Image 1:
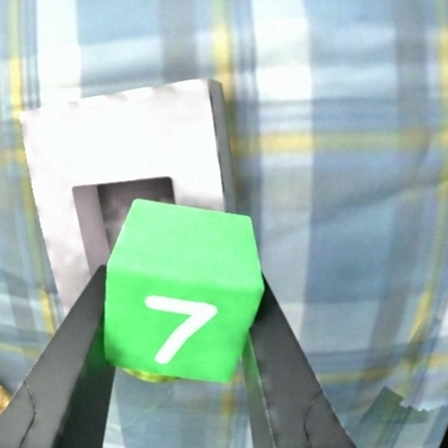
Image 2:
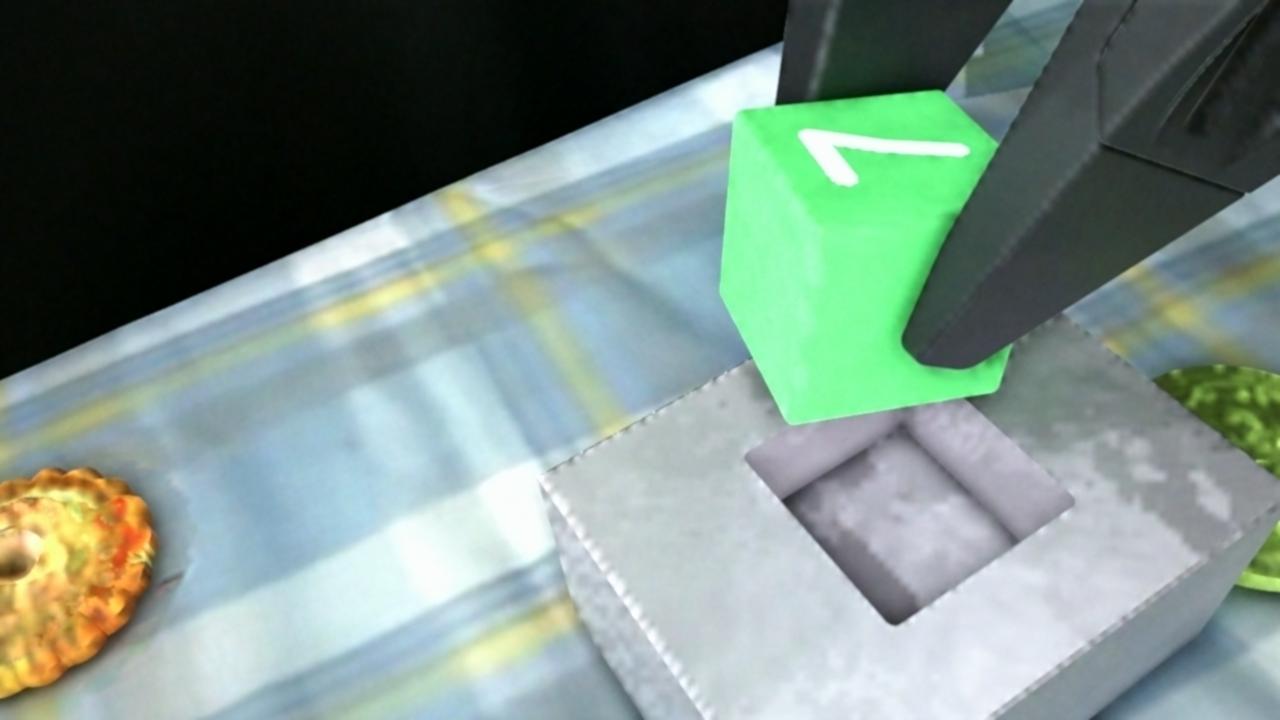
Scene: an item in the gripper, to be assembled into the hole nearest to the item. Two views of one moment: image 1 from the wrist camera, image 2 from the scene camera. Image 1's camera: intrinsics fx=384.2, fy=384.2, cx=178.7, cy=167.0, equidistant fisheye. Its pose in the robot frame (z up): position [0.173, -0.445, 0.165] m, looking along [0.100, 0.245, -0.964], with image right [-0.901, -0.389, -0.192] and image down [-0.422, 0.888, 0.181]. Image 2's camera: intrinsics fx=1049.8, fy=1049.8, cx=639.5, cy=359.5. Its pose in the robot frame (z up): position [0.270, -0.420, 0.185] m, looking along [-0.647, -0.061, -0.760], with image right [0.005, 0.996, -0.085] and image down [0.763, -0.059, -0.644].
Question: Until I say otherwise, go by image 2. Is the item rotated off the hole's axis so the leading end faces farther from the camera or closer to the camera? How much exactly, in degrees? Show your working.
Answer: If it were straight, the item would be seen about 41° from end-on
It's seen about 53° from end-on
Its rear end leans 53 - 41 = 12° farther from the camera, so its leading end points closer to the camera
So: 12° closer

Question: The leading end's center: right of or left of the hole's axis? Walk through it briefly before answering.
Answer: Leading end at (850, 341), hole at (904, 478)
Gap along the axis ≈ 8.2 mm
Pushed straight in, it lands at (847, 378)
Its miss has a component of 71.1 px left
Scale that way ≈ 7.28 px/mm
Offset = 71.1 / 7.28 = 9.8 mm
So: left

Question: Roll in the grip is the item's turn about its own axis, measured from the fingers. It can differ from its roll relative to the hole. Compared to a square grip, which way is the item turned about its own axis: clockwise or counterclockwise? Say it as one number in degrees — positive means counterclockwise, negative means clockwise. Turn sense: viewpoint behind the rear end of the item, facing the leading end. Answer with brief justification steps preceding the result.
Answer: Across its leading end, its midline runs from (749, 356) to (948, 327)
Square in the fingers, that would run from (757, 368) to (938, 316)
So it's rolled about 10° clockwise
So: -10

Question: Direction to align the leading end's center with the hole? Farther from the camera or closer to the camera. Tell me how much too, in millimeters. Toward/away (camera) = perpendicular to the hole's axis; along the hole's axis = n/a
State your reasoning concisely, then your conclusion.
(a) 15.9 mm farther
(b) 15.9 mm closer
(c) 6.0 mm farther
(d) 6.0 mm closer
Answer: Image 2: leading end at (850, 341), hole at (904, 478)
Image 1: leading end at (184, 255), hole at (128, 232)
Let g be the gap along the axis, d the offset away from image 2's camera, and s the offset to the right in image 2
s ≈ -9.8 mm
In image 2 it looks 17.3 mm out along the axis: 0.57 g + 0.82 d + 0.05 s = 17.3
In image 1 it looks 15.3 mm across the axis (right is positive): 1.0 d + 0.06 s = 15.3
Solving: g = 8.4 mm, d = 15.9 mm
So: b

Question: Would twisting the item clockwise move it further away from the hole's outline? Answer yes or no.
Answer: Yes
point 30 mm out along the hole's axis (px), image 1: (87, 276)
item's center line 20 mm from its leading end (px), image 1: (179, 303)
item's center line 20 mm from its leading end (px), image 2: (873, 219)
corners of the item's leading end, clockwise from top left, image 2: (717, 293), (903, 268), (1000, 394), (787, 429)
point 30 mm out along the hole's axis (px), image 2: (932, 330)
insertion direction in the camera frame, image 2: [0.08, 0.64, 0.76]
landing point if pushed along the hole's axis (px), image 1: (189, 244)
